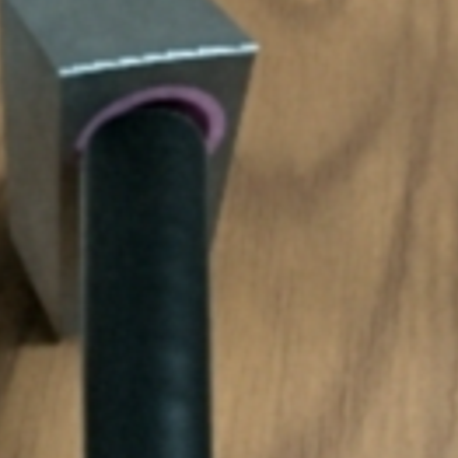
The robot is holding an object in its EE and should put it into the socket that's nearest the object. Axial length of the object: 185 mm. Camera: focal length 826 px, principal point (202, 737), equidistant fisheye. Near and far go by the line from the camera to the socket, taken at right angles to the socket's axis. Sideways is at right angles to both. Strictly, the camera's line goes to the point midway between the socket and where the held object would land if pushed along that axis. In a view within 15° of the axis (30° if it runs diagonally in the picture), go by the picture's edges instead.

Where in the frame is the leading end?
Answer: (146, 137)
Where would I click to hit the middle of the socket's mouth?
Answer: (151, 141)
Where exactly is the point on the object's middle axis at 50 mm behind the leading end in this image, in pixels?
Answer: (145, 377)
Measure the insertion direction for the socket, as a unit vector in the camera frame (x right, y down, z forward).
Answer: [-0.40, -0.91, 0.13]
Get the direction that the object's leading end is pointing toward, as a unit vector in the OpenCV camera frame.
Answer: [-0.03, -0.98, 0.18]
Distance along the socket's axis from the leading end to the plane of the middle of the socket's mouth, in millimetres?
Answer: 3 mm
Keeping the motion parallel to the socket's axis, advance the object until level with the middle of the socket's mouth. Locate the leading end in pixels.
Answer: (138, 126)
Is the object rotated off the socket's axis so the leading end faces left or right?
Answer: Right
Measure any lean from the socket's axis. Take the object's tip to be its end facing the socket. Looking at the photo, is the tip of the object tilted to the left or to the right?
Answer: To the right.
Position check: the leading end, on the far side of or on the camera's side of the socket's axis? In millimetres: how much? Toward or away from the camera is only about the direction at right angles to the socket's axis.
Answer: Camera's side, 5 mm
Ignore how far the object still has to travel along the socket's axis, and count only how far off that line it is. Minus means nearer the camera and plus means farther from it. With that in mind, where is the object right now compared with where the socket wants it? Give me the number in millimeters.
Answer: -5 mm
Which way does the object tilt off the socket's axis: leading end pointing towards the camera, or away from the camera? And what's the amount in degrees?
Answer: Away, 10°
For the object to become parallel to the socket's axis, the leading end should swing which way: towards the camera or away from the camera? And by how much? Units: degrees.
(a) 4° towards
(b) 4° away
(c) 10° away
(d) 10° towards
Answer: d
